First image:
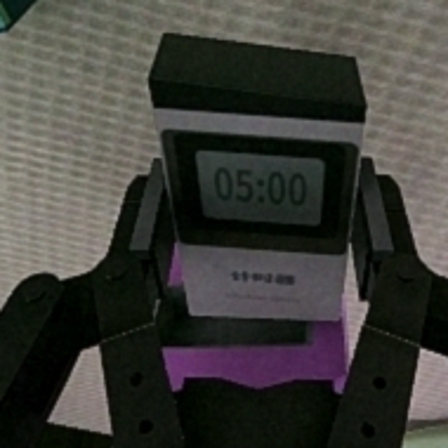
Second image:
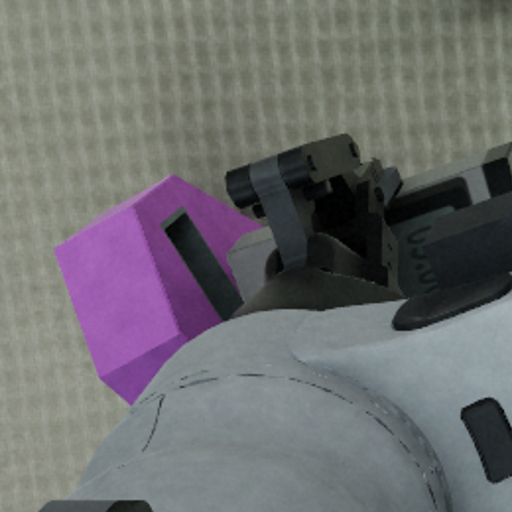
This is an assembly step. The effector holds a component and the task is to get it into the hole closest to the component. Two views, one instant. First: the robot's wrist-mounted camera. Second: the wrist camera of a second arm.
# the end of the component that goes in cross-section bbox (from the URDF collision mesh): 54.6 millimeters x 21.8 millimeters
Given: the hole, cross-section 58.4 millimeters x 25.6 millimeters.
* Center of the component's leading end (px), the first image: (264, 291)
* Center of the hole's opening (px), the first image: (228, 312)
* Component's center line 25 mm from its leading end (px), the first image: (266, 249)
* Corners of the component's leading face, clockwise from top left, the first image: (196, 264), (334, 269), (340, 322), (189, 316)
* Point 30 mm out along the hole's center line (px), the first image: (210, 262)
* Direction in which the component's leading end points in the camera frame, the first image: [0.00, 0.80, 0.60]
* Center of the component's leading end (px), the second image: (260, 314)
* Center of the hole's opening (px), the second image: (220, 290)
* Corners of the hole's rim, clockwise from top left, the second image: (164, 229), (185, 211), (273, 348), (255, 371)
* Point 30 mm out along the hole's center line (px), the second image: (294, 250)
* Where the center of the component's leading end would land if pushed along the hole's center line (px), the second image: (245, 322)
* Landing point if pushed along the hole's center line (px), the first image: (267, 301)
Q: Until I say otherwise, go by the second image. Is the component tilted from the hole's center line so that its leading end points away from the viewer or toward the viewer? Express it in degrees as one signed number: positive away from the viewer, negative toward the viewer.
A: -0.2
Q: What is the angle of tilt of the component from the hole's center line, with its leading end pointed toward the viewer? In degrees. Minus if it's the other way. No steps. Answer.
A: 0.2
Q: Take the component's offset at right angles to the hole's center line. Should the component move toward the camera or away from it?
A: toward
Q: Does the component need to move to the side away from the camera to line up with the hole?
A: No
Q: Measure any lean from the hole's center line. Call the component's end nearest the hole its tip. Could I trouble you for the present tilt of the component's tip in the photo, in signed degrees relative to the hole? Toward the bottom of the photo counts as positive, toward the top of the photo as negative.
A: -11.7°
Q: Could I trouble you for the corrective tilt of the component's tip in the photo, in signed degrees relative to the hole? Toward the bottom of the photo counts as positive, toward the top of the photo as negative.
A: +11.7°
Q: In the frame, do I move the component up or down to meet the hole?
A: up
